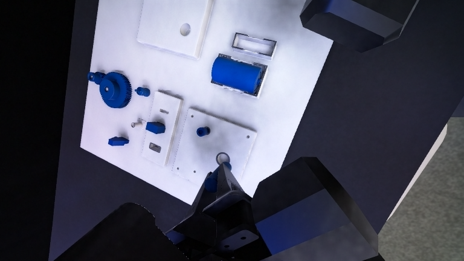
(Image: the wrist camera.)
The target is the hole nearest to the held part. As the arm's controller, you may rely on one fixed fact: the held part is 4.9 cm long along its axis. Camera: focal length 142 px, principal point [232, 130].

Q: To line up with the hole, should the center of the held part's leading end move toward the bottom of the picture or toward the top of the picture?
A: up
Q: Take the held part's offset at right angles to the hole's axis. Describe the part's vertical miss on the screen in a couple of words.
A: Too far down
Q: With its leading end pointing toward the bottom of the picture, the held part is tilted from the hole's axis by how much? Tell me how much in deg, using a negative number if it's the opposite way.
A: -1
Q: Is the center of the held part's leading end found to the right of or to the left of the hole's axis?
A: right
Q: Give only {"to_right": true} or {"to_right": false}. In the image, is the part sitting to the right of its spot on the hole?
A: {"to_right": true}
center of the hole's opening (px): [222, 159]
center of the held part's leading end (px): [225, 167]
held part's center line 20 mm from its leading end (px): [221, 173]
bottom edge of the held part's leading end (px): [226, 173]
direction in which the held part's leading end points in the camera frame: [0.25, -0.12, 0.96]
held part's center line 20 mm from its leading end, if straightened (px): [221, 173]
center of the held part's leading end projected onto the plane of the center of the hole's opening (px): [229, 162]
